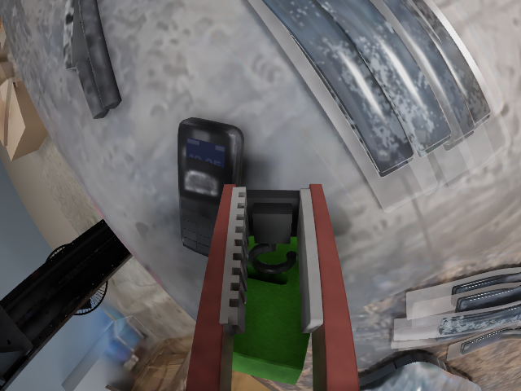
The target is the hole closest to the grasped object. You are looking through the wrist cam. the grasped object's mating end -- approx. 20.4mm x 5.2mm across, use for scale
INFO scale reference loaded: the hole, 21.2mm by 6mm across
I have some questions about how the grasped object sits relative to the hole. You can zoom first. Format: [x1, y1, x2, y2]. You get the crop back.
[190, 160, 330, 300]
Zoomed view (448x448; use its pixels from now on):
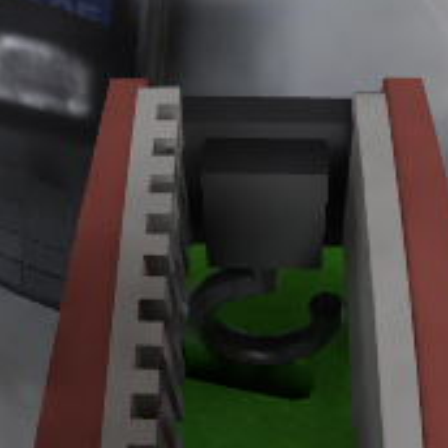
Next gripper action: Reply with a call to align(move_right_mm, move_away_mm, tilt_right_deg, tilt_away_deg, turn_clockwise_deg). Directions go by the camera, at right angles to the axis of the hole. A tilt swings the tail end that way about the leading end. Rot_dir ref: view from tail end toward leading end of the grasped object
align(-3.2, 0.1, -1, 2, 13)
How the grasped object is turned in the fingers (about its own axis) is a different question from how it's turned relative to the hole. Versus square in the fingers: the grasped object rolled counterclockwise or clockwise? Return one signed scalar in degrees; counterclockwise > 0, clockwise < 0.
-2
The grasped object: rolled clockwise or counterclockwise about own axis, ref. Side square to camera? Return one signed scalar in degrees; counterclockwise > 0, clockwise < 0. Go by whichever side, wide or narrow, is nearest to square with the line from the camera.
-1
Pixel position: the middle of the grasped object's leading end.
(263, 360)
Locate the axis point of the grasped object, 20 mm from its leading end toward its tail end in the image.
(265, 268)
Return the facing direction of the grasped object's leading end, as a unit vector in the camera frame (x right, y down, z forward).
[0.03, 0.77, 0.64]
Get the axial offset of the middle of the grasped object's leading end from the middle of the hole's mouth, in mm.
2.6 mm
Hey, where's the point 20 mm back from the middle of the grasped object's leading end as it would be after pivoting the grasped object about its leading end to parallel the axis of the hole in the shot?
(261, 263)
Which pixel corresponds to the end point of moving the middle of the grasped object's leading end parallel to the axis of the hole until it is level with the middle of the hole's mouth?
(264, 370)
